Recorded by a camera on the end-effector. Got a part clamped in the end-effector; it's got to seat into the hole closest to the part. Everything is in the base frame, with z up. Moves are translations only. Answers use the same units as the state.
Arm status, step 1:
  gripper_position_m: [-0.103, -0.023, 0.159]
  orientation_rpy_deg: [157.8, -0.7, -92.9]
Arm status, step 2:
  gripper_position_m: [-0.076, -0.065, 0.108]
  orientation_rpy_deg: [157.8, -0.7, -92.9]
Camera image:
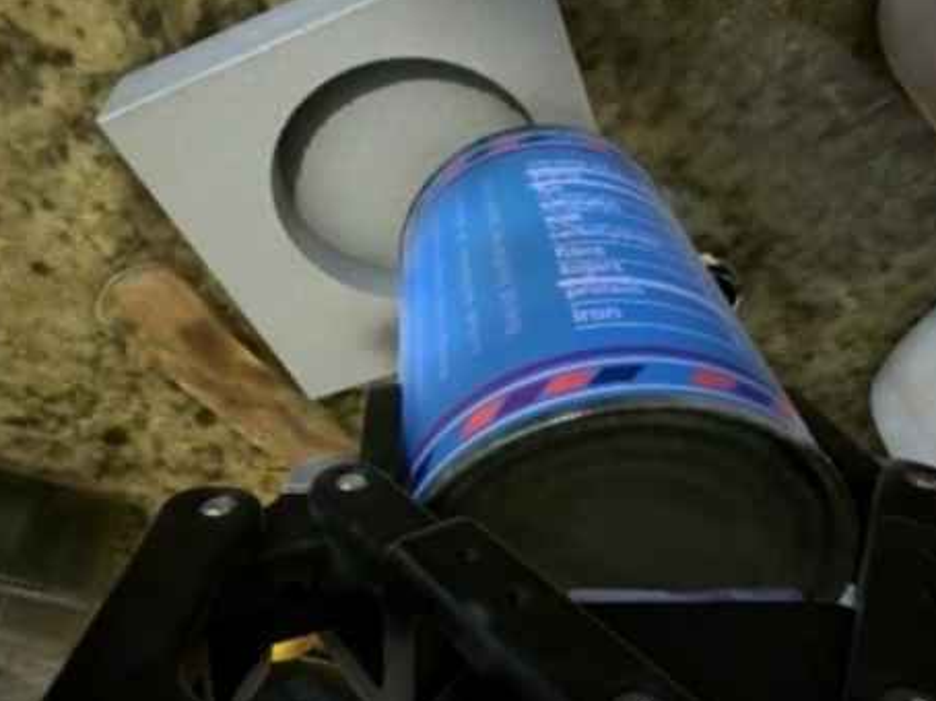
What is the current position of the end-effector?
[-0.076, -0.065, 0.108]
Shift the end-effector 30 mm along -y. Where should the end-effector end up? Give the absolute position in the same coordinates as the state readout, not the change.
[-0.076, -0.095, 0.108]
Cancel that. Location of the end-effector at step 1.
[-0.103, -0.023, 0.159]
